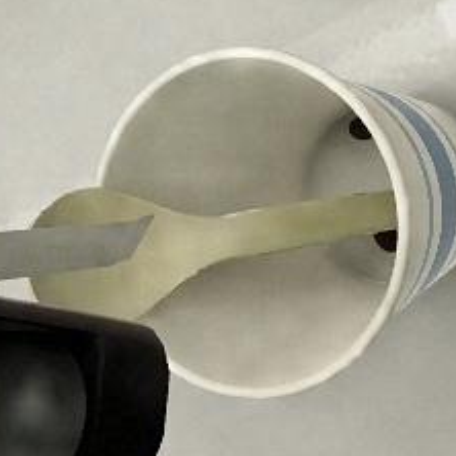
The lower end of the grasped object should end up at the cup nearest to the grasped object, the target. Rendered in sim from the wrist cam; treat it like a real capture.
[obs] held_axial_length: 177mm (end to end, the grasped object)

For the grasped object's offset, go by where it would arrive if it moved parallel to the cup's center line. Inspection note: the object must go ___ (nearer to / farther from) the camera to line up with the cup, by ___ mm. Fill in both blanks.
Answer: Nearer to, 8 mm

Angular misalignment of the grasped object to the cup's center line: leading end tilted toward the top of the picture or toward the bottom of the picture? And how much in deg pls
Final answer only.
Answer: Down, 3°

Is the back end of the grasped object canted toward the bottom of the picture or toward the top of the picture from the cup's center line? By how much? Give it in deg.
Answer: Up, 3°

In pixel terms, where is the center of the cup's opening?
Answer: [240, 224]

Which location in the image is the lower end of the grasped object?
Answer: [142, 237]

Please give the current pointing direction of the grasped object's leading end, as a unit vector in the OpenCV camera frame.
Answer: [0.50, -0.02, 0.87]

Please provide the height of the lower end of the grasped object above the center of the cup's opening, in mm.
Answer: 35 mm

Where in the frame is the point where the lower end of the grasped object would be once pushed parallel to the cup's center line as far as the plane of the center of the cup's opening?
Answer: [212, 223]

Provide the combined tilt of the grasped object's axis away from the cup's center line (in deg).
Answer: 3°
